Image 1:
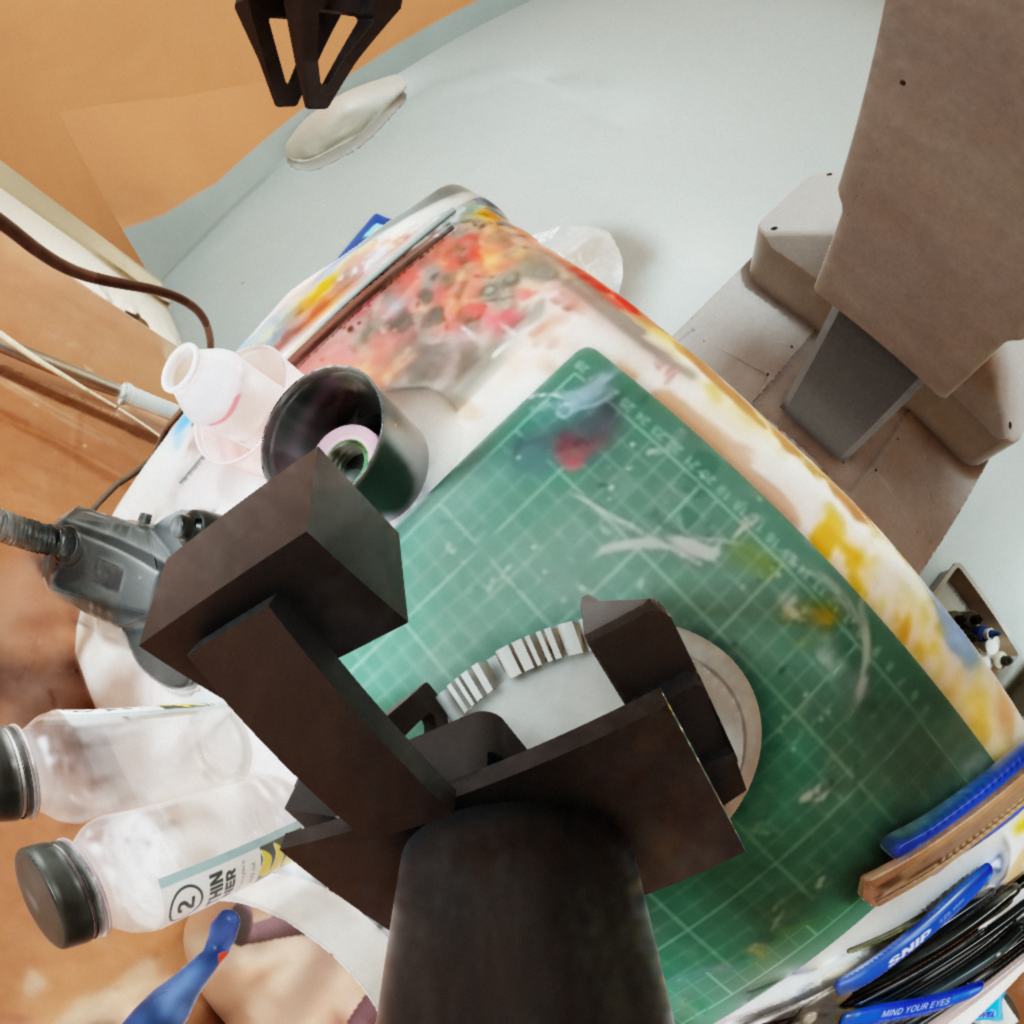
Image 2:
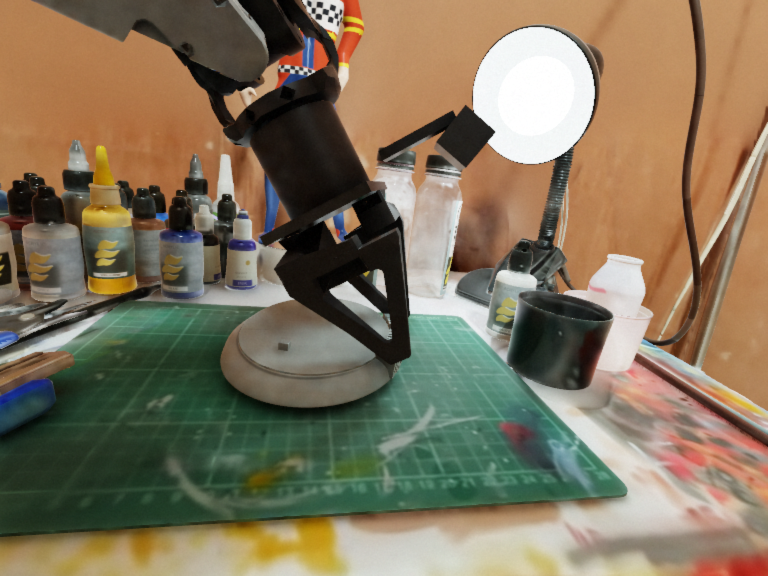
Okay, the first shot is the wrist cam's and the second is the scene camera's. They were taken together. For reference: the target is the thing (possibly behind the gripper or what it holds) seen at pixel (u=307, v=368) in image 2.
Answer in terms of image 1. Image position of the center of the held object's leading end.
[583, 770]

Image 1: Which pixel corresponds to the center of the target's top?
[642, 740]

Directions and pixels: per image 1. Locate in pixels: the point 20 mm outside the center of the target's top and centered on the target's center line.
[642, 751]

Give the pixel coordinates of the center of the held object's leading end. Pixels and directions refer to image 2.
[318, 345]

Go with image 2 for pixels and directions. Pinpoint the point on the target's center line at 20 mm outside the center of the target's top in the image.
[309, 340]

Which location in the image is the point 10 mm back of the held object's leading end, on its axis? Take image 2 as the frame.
[319, 332]

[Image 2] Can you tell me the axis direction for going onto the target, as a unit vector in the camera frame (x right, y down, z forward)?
[-0.12, 0.95, 0.29]

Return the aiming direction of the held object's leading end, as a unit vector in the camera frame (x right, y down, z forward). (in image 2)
[-0.12, 0.95, 0.27]

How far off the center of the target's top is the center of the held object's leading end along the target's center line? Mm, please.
4 mm

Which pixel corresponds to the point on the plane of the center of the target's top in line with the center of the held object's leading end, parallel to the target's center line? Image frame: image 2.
[317, 350]

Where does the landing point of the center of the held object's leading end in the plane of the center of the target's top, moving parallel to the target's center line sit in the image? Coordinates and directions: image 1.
[584, 767]

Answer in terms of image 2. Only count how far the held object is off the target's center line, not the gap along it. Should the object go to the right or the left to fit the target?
It should go to the left.

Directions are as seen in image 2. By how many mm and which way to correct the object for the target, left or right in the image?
6 mm left

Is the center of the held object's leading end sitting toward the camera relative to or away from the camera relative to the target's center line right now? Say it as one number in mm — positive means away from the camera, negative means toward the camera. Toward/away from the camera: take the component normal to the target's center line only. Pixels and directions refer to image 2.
27

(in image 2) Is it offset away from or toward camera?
Away

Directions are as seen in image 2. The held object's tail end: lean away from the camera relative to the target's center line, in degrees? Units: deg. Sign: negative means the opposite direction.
1

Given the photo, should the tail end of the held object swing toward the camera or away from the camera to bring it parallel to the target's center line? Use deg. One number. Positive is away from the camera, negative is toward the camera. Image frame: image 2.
-1

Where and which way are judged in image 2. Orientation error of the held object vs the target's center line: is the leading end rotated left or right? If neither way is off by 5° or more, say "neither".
neither
